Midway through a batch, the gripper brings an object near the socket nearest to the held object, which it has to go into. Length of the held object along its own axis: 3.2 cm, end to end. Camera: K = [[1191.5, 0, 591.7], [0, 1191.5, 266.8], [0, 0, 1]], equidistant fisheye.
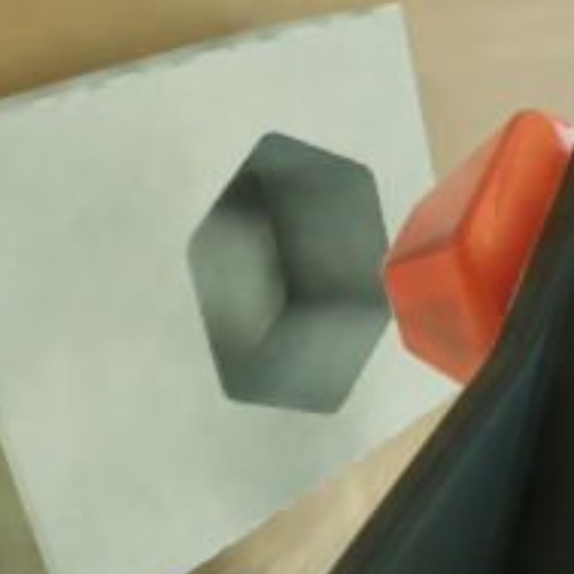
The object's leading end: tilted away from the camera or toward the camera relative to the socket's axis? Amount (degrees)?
0°

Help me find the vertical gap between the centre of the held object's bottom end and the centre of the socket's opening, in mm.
20.5 mm

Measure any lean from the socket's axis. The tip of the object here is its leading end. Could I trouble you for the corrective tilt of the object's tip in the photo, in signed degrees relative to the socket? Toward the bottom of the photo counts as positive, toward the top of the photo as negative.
-5°

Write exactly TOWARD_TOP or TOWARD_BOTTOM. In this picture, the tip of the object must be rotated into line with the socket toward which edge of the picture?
TOWARD_TOP

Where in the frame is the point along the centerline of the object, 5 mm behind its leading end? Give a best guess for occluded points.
[477, 280]

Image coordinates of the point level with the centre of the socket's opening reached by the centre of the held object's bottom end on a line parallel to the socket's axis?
[284, 279]

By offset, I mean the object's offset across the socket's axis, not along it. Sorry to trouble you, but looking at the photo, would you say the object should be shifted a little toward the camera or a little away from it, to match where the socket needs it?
away

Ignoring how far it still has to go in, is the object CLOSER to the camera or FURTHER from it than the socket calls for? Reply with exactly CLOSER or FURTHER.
CLOSER

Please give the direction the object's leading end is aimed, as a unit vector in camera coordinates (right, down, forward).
[-0.84, 0.07, 0.53]

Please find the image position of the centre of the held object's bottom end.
[434, 284]

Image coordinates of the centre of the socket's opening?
[302, 277]

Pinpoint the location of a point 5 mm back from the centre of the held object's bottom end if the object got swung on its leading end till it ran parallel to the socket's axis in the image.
[477, 285]

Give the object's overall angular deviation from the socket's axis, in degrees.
5°
